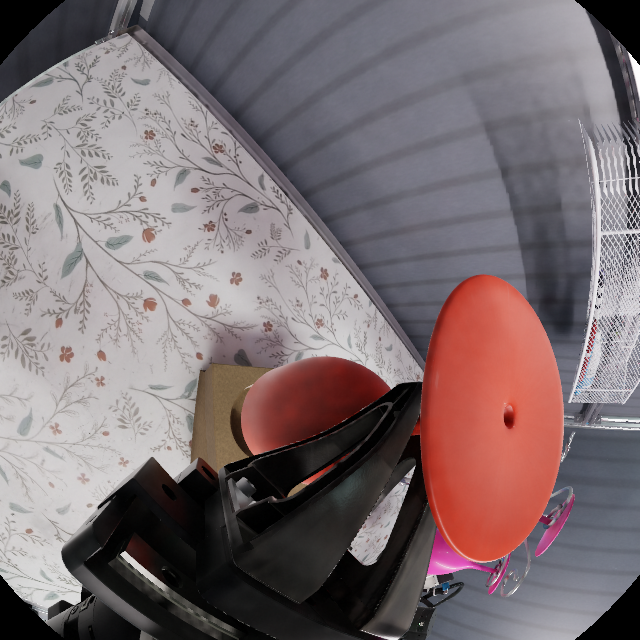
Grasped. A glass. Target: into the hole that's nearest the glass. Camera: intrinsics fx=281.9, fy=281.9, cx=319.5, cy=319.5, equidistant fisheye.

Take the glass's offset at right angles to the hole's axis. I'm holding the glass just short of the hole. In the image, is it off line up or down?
down
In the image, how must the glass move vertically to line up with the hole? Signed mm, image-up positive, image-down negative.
+3.4 mm
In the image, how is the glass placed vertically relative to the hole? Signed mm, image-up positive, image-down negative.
-3.4 mm
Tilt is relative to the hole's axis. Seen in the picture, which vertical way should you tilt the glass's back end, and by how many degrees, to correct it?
Up, 6°
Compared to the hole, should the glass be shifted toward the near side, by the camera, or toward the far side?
Toward the far side, 16.3 mm.
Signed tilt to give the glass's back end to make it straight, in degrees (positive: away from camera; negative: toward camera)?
+13°
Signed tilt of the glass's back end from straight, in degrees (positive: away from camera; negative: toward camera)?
-13°
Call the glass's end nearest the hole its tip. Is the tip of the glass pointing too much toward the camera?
No
